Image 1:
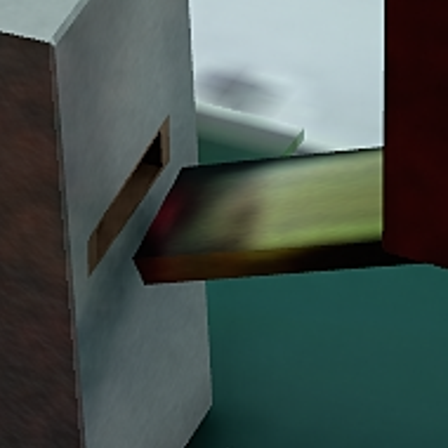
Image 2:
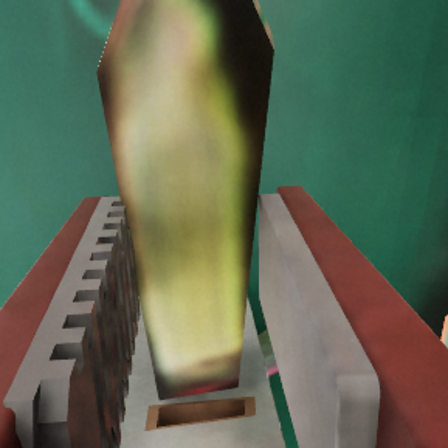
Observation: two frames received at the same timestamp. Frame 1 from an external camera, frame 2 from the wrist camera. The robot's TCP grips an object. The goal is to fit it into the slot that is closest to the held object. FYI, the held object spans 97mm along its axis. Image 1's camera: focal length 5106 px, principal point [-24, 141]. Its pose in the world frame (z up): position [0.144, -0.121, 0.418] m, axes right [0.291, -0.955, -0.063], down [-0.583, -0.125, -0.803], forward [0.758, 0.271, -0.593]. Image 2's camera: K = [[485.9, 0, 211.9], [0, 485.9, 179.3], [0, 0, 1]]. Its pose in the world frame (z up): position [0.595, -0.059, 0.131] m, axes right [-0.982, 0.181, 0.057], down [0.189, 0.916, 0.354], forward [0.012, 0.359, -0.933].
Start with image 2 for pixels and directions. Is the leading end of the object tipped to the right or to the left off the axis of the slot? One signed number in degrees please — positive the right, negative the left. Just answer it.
0
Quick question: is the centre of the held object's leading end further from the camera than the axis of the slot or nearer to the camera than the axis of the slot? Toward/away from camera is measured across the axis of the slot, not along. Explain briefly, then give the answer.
Image 2: leading end at [199, 386], slot at [201, 413]
Image 1: leading end at [159, 225], slot at [129, 194]
Let g be the gap along the axis, d the offset away from image 2's camera, and s the offset to the right in image 2
s ≈ -0.2 mm
In image 2 it looks 5.3 mm out along the axis: 0.69 g + 0.72 d = 5.3
In image 1 it looks 2.8 mm across the axis (down is positive): 0.76 d + 0.65 s = 2.8
Solving: g = 3.7 mm, d = 3.9 mm
Final answer: Further
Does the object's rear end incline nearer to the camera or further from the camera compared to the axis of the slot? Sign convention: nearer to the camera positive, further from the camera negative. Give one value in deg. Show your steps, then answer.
If it were straight, the object would be seen about 46° from end-on
It's seen about 25° from end-on
Its rear end leans 46 - 25 = 21° nearer to the camera, so its leading end points further from the camera
Final answer: 21
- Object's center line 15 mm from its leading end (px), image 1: [265, 215]
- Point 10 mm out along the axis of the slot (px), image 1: [205, 212]
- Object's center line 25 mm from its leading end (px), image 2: [195, 326]
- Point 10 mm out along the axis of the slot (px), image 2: [199, 377]
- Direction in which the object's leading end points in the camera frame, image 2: [0.01, 0.74, 0.67]
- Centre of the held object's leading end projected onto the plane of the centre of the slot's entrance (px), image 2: [199, 399]
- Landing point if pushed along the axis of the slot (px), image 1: [131, 219]
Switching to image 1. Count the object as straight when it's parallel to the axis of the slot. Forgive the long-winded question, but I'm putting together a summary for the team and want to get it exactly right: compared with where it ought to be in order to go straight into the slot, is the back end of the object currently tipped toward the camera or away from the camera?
Toward
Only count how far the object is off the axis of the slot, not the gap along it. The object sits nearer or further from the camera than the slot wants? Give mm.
Further, 2.7 mm.
